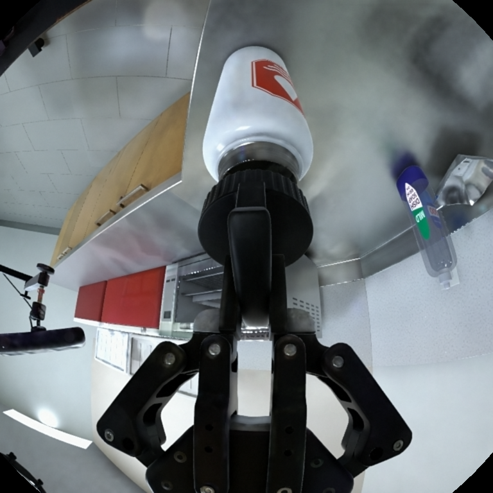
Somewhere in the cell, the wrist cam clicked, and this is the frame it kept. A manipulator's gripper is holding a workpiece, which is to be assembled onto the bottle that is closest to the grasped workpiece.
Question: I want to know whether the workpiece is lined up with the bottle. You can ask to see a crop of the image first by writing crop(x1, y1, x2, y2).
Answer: crop(110, 60, 410, 360)
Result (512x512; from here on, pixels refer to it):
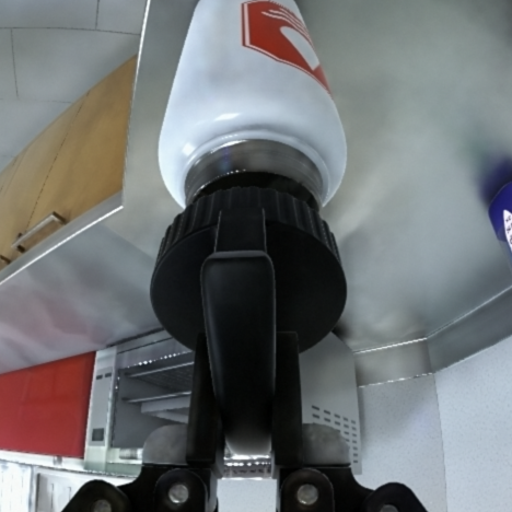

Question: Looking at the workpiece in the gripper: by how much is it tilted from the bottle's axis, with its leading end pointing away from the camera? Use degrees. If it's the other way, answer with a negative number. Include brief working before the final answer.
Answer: If it were straight, the workpiece would be seen about 57° from end-on
It's seen about 39° from end-on
Its back end leans 57 - 39 = 18° nearer to the camera, so its leading end points further from the camera
=> 18
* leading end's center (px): [248, 267]
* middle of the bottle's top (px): [254, 219]
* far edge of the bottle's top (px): [254, 258]
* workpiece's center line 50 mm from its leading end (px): [248, 375]
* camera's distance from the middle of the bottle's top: 15.9 cm
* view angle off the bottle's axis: 50°
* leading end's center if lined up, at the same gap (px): [255, 266]
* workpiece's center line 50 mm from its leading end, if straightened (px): [249, 396]
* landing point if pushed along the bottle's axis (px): [248, 219]
